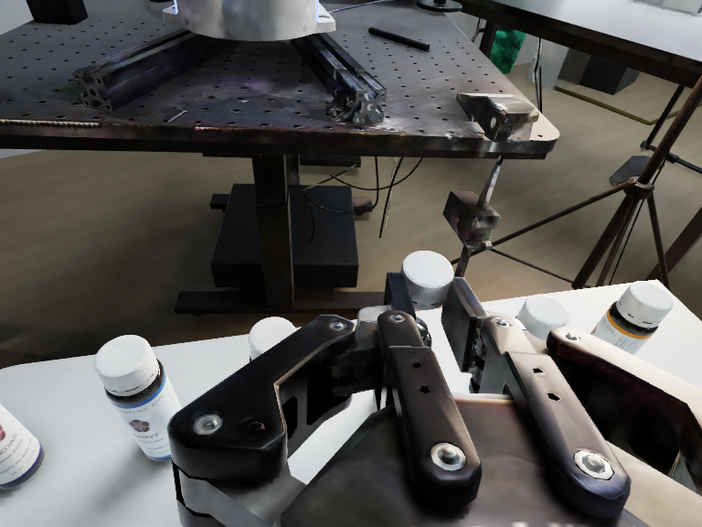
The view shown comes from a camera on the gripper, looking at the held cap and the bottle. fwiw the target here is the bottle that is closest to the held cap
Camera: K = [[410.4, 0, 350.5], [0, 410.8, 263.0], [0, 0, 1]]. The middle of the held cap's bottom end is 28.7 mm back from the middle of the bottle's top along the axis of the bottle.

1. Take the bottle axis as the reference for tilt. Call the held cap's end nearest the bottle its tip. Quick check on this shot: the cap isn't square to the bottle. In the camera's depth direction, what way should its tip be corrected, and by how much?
Toward the camera, 4°
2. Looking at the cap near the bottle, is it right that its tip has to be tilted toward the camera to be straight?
Yes
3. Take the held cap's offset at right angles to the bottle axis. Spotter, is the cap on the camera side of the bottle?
Yes
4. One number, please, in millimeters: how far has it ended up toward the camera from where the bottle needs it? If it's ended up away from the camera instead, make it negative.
+2.4 mm
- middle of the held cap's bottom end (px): (422, 290)
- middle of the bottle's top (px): (411, 328)
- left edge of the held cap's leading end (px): (397, 283)
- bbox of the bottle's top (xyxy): [394, 314, 427, 341]
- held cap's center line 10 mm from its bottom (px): (426, 274)
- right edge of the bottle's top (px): (428, 332)
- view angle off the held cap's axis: 41°
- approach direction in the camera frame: [-0.06, 0.73, 0.68]
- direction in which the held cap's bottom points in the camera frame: [-0.05, 0.68, 0.73]
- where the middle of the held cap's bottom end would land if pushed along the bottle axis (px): (411, 331)
